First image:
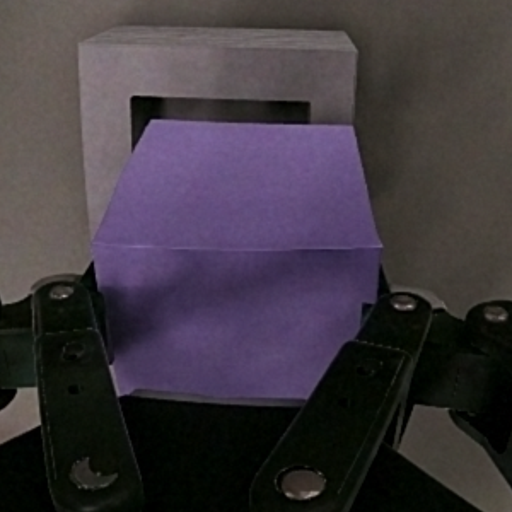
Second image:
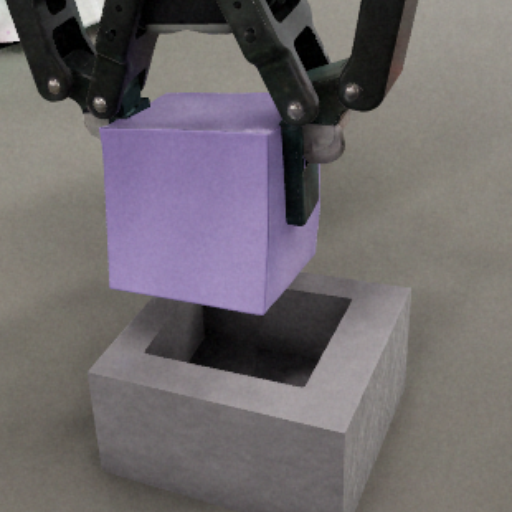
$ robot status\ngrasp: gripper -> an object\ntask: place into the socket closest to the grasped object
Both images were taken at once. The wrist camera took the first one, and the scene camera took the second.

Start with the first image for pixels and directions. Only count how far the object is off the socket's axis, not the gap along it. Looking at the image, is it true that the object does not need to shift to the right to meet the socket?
Yes
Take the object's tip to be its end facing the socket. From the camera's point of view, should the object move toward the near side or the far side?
Toward the far side.
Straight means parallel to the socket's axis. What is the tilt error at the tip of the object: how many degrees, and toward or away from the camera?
7° toward the camera
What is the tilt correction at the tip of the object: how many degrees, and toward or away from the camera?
7° away from the camera
